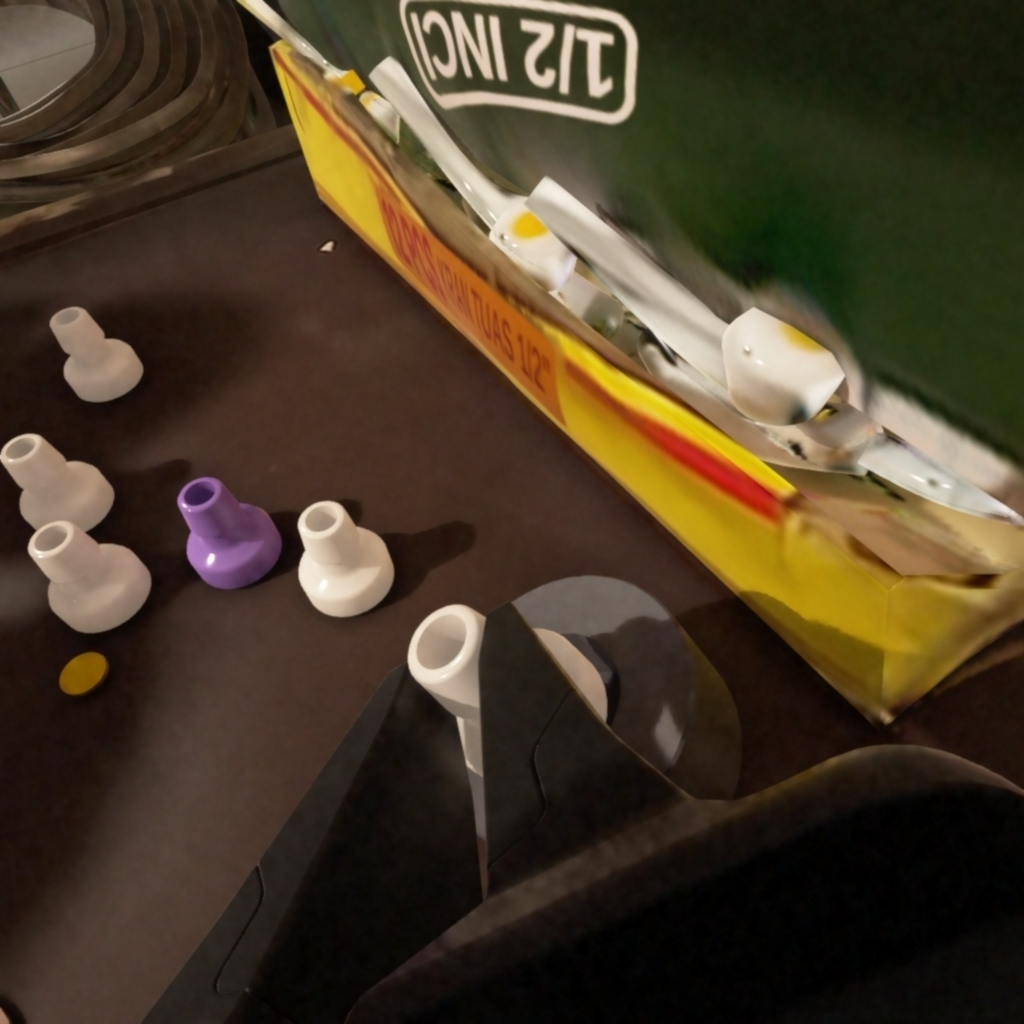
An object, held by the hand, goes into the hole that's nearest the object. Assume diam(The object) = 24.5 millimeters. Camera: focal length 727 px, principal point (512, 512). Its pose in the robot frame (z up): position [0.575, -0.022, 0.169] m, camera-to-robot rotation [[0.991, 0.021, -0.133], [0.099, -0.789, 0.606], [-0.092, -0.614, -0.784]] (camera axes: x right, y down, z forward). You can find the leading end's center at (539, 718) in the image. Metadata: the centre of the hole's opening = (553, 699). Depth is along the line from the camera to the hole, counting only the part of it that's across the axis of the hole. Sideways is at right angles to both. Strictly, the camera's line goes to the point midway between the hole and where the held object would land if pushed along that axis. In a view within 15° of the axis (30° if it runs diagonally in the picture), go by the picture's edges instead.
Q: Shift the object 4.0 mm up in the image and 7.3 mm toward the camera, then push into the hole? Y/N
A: No. That move goes the wrong way. Move the object 4.0 mm up in the image and 7.3 mm away from the camera. Then push it straight in.
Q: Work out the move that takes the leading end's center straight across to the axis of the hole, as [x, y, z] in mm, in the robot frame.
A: [-2.8, 7.7, -1.4]
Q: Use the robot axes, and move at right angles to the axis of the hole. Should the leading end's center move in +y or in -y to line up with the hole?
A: +y
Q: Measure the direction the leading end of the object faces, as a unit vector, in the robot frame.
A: [0.43, 0.00, -0.90]
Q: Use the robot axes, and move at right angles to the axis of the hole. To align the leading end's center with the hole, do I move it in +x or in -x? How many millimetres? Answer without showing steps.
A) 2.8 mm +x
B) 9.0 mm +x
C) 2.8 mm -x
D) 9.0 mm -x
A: C
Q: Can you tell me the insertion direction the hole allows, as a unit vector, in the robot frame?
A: [0.44, -0.01, -0.90]
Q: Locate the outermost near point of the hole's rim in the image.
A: (603, 738)
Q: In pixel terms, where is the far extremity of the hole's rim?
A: (510, 665)
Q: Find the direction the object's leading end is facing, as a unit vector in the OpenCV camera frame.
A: [0.51, 0.56, 0.65]
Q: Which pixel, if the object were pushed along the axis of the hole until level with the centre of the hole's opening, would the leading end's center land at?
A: (566, 739)
